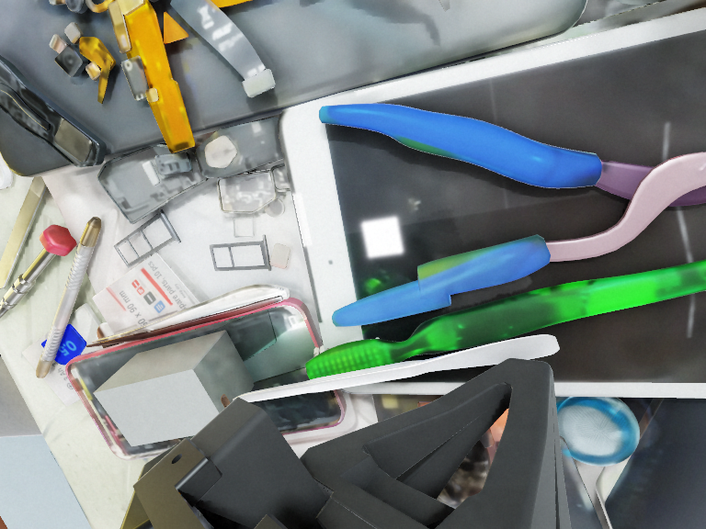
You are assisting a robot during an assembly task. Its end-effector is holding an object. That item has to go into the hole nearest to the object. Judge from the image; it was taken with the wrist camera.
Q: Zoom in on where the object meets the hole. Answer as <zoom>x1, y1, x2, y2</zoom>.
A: <zoom>190, 360, 290, 460</zoom>
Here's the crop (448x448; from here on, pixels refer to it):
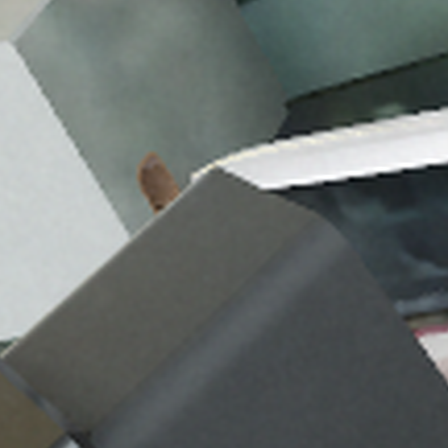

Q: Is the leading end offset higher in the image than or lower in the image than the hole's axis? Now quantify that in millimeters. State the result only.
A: Higher, 0.3 mm

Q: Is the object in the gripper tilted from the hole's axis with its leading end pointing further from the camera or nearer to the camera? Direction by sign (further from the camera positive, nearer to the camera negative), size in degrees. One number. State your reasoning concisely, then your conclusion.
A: If it were straight, the object would be seen about 53° from end-on
It's seen about 43° from end-on
Its tail end leans 53 - 43 = 10° nearer to the camera, so its leading end points further from the camera
So: +10

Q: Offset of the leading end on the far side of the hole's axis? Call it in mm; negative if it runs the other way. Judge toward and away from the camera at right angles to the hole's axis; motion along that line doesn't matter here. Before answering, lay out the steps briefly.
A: Leading end at (192, 180), hole at (160, 189)
Gap along the axis ≈ 2.1 mm
Pushed straight in, it lands at (176, 183)
Its miss has a component of 16.2 px further from the camera
Scale that way ≈ 5.86 px/mm
Offset = 16.2 / 5.86 = 2.8 mm
So: +2.8
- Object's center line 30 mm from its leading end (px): (397, 143)
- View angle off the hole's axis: 52°
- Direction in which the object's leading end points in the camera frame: [-0.84, 0.28, 0.46]
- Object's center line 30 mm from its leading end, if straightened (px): (428, 132)
